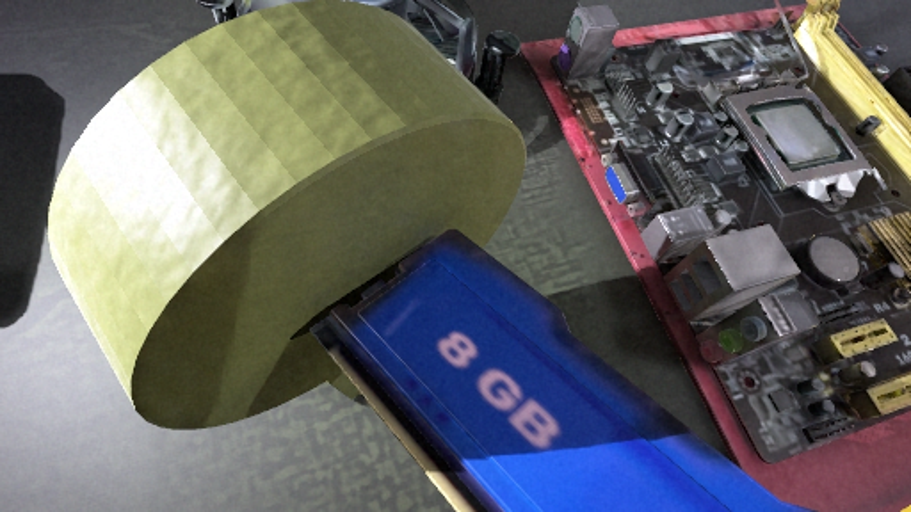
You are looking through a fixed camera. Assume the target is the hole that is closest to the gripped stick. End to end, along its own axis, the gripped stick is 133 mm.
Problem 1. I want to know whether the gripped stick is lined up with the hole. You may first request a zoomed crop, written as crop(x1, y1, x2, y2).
crop(260, 62, 710, 512)
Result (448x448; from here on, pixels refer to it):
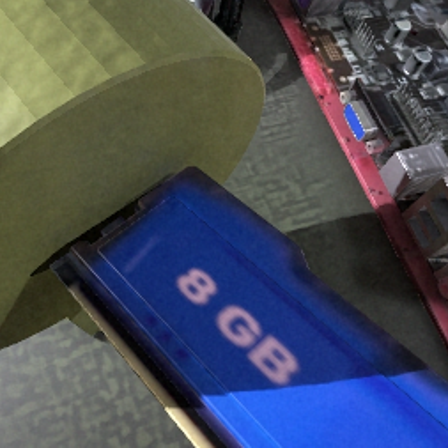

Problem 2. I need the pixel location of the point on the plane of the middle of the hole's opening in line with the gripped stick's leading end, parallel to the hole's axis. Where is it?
(116, 206)

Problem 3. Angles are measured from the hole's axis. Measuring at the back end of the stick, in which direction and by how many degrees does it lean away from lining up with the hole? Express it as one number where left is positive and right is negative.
-5.3°

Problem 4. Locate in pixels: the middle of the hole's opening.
(106, 226)

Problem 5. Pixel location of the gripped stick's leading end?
(124, 216)

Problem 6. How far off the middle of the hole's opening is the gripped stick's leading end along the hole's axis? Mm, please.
2.5 mm

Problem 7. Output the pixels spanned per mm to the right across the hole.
5.1

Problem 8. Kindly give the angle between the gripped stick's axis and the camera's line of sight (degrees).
53.3°

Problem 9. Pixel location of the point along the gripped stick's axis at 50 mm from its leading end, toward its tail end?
(335, 420)

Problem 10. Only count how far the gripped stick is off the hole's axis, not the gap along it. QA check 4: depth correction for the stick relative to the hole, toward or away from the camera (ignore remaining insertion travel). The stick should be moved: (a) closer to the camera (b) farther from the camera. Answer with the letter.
b

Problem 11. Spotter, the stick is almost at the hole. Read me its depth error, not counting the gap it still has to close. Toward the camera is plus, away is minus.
+4.9 mm

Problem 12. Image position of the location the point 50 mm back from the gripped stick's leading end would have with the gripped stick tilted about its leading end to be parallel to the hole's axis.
(308, 444)

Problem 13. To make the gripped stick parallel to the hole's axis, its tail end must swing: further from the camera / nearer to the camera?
Further

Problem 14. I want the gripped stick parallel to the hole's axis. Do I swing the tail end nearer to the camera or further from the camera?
Further
